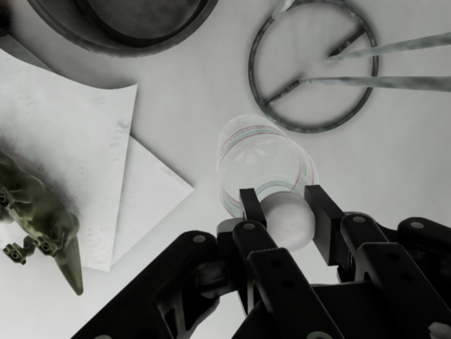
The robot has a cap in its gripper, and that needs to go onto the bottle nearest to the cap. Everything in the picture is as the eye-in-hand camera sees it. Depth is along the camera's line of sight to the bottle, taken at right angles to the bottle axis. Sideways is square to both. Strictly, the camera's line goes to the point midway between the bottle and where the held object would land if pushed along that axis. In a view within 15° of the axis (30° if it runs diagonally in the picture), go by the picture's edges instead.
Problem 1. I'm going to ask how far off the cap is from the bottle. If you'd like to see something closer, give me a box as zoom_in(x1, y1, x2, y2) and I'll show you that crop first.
zoom_in(210, 160, 320, 270)
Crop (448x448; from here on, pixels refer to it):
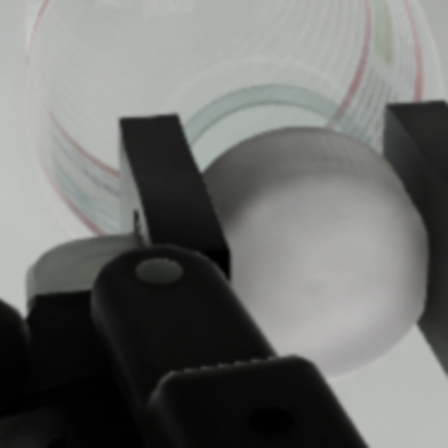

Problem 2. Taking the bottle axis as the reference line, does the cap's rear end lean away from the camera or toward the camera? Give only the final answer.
Away

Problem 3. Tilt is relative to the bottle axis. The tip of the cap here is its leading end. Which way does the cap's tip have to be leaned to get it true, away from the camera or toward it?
Away
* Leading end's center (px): [293, 234]
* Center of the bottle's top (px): [270, 195]
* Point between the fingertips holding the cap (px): [278, 179]
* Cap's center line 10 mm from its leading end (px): [312, 277]
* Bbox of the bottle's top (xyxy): [158, 87, 382, 299]
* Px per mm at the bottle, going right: 8.0
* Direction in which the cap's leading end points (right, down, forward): [-0.06, -0.34, 0.94]
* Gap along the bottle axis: 12.9 mm
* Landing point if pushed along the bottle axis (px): [274, 194]
